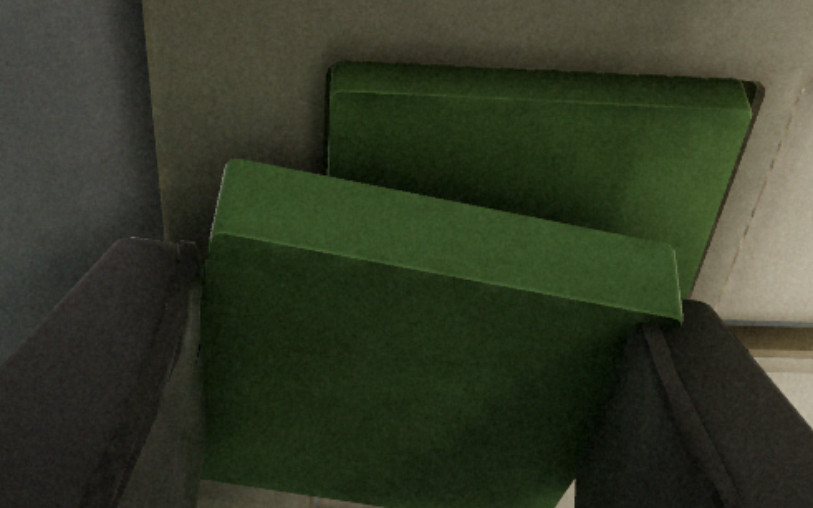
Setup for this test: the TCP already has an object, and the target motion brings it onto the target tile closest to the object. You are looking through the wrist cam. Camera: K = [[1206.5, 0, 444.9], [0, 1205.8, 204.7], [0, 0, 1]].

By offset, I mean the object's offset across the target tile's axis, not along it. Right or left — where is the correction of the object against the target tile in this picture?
Right
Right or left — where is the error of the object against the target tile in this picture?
Left
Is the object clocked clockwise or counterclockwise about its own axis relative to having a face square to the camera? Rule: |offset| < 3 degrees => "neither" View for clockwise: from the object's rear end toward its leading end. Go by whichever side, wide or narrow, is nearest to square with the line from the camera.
Clockwise
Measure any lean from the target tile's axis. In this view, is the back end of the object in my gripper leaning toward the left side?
Yes
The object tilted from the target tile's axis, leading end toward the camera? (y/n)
Yes
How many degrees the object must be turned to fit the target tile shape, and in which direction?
9° counterclockwise
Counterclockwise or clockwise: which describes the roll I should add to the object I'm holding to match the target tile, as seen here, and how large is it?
Counterclockwise, 9°.
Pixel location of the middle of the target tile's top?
(517, 249)
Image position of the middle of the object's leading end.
(406, 331)
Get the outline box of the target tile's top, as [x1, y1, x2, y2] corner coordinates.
[318, 88, 758, 373]
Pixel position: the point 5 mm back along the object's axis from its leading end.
(401, 401)
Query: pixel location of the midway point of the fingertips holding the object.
(407, 343)
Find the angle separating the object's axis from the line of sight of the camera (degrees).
54
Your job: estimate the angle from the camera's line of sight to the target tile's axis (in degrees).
47
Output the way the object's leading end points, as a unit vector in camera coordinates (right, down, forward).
[0.03, -0.74, 0.67]
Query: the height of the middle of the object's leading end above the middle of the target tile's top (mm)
6.7
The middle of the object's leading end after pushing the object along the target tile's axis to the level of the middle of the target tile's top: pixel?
(404, 252)
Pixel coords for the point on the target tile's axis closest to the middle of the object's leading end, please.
(526, 328)
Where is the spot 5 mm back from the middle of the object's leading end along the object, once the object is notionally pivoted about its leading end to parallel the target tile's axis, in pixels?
(407, 398)
